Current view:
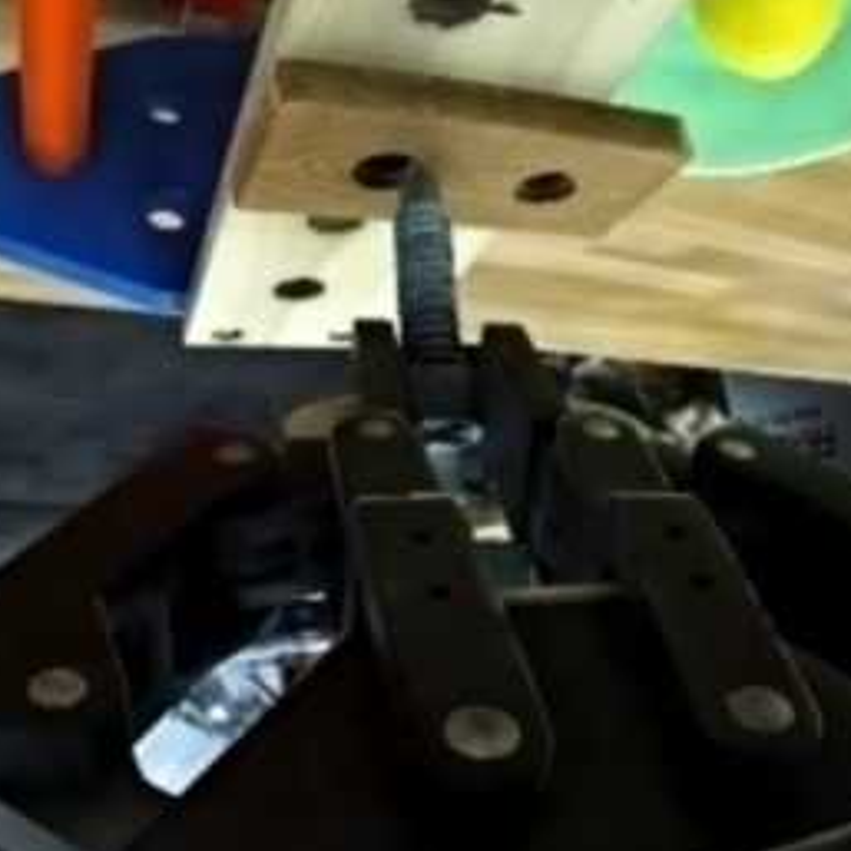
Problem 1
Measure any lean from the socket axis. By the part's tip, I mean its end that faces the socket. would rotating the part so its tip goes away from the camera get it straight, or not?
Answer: no

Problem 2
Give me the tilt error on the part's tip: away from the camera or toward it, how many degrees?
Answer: Away from the camera, 5°

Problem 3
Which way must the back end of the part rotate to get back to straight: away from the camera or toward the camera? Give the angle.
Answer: Away from the camera, 5°

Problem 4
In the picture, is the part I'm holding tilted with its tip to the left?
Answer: No

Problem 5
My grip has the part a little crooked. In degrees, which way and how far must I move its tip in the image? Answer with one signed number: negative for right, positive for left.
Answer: 3°

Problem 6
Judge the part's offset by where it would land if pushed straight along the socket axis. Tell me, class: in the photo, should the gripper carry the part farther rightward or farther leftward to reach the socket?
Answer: It should carry it farther leftward.

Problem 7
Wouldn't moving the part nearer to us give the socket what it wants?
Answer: Yes
